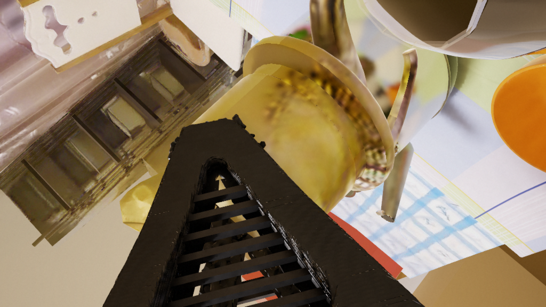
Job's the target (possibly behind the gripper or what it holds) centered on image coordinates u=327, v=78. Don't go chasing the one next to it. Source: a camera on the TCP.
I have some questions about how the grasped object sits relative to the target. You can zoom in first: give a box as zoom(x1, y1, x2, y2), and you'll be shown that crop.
zoom(160, 0, 430, 270)
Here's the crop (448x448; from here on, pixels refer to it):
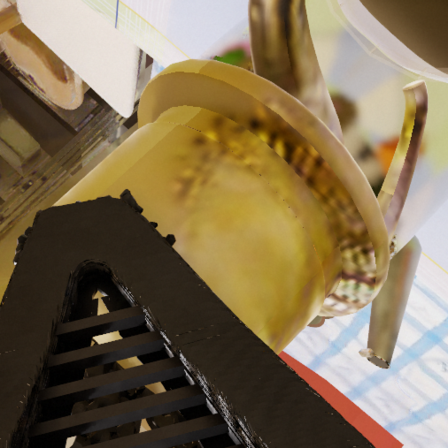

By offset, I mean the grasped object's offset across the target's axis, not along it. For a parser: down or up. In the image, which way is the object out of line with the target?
down

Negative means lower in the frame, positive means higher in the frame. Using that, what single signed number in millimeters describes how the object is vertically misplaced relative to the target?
-7 mm

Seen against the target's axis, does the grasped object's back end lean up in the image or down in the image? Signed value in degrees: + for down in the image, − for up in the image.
0

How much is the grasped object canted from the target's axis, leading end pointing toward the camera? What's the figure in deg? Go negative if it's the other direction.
-1
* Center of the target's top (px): (277, 130)
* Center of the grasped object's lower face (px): (265, 186)
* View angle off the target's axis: 58°
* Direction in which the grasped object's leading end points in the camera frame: [0.67, -0.64, 0.37]

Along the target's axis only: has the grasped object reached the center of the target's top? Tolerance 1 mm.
No
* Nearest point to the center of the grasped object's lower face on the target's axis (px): (243, 162)
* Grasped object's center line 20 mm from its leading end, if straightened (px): (201, 247)
